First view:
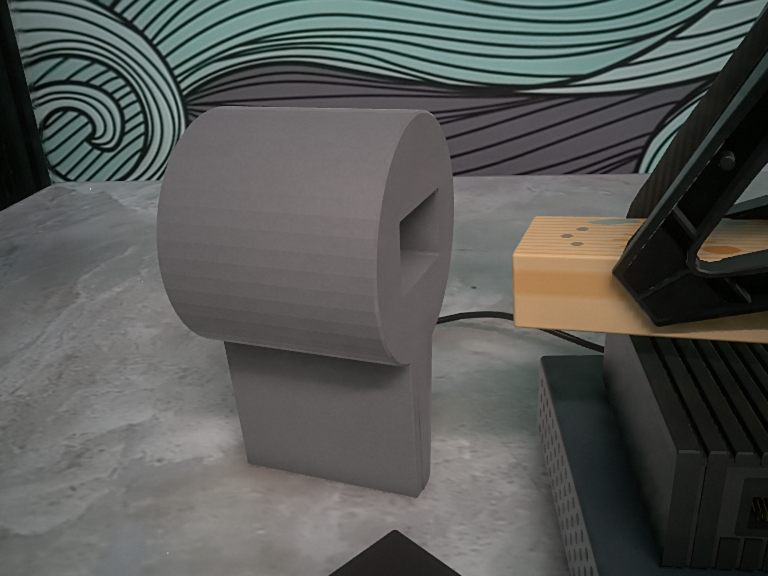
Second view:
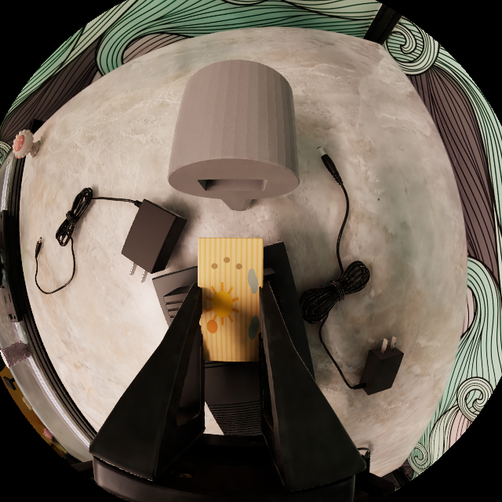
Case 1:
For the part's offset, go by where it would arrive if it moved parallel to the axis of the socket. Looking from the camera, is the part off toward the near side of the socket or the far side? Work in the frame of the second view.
Far side
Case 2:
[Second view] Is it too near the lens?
No
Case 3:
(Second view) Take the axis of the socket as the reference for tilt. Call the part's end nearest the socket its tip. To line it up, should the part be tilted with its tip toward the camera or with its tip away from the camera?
Tilt it 3° with its tip toward the camera.
